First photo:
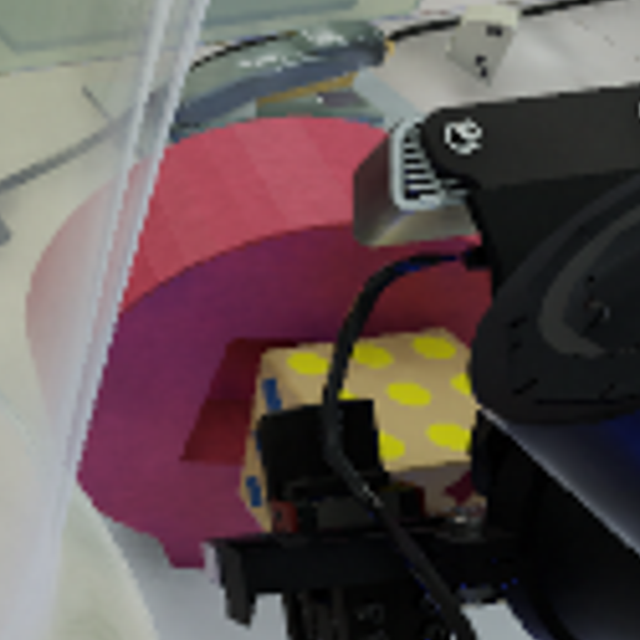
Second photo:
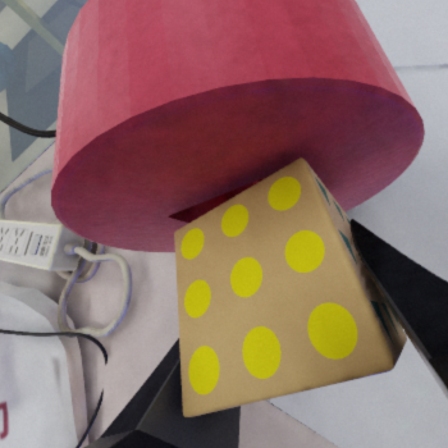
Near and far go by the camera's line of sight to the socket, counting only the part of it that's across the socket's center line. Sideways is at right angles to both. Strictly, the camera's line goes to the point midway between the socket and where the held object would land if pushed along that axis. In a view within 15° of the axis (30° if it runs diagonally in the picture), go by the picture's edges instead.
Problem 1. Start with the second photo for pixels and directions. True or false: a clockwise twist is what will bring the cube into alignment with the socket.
True
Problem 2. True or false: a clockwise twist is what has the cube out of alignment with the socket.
False
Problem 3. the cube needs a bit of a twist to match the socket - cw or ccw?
cw
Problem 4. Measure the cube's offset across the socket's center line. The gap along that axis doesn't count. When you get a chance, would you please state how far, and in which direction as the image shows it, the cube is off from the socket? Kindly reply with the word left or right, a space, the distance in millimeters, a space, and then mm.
right 5 mm
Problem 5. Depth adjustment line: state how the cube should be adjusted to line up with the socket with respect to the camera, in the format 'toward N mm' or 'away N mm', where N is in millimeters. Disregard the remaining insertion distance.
away 10 mm
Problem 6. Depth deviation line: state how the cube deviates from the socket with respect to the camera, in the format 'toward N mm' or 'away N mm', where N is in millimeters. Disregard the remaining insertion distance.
toward 10 mm
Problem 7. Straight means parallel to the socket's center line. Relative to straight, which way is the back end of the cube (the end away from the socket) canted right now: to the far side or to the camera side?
Camera side
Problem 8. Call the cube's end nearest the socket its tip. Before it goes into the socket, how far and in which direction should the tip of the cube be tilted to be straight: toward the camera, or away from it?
11° toward the camera
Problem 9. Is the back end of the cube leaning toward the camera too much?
Yes
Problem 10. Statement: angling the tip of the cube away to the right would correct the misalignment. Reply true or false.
true
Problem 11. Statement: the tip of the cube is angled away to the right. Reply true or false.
false
